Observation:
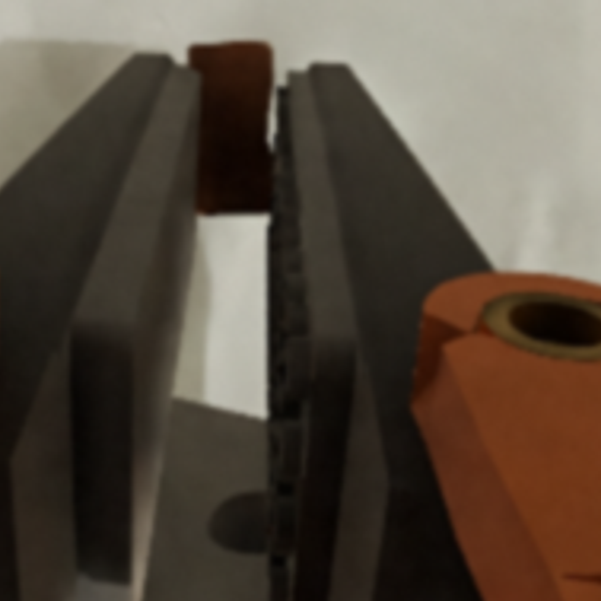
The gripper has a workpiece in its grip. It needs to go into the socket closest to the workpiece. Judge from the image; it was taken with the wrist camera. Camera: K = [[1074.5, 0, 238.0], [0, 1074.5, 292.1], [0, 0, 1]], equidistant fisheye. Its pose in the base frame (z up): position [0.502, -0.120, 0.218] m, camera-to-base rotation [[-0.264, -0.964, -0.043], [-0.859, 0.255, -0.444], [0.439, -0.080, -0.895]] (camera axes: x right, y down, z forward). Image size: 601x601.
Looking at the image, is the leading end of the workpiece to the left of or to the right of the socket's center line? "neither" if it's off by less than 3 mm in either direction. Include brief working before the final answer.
Leading end at (236, 216), socket at (259, 521)
Gap along the axis ≈ 32.3 mm
Pushed straight in, it lands at (242, 472)
Its miss has a component of 16.3 px to the left
Scale that way ≈ 8.88 px/mm
Offset = 16.3 / 8.88 = 1.8 mm
=> neither

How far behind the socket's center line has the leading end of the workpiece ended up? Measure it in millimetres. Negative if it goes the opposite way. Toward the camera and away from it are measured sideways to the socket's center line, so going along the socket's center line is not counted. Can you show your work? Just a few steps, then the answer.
Leading end at (236, 216), socket at (259, 521)
Gap along the axis ≈ 32.3 mm
Pushed straight in, it lands at (242, 472)
Its miss has a component of 50.1 px away from the viewer
Scale that way ≈ 5.5 px/mm
Offset = 50.1 / 5.5 = 9.1 mm
=> 9.1

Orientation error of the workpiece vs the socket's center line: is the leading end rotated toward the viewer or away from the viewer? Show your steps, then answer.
If it were straight, the workpiece would be seen about 66° from end-on
It's seen about 82° from end-on
Its rear end leans 82 - 66 = 16° away from the viewer, so its leading end points toward the viewer
=> toward

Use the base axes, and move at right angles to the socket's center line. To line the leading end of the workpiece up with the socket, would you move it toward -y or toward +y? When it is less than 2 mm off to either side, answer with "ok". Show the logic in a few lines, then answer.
Move to the right ≈ 1.8 mm, along [-0.24, -0.86, 0.45]
Move away from the viewer ≈ -9.1 mm, along [0.41, -0.51, -0.76]
y: 1.8 × -0.86 + -9.1 × -0.51 = 3.1 mm
=> +y

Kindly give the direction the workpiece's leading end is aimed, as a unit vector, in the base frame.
[-0.96, 0.13, -0.26]

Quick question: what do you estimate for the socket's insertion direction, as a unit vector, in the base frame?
[-0.88, 0.00, -0.48]

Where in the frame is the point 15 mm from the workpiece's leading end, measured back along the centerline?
(231, 67)

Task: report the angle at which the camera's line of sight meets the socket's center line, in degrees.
50°

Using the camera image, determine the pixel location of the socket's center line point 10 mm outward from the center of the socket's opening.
(258, 448)

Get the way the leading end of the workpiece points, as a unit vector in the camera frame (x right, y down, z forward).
[0.03, 0.98, 0.21]

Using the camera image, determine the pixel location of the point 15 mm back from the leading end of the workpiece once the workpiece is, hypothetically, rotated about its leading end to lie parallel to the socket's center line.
(232, 73)
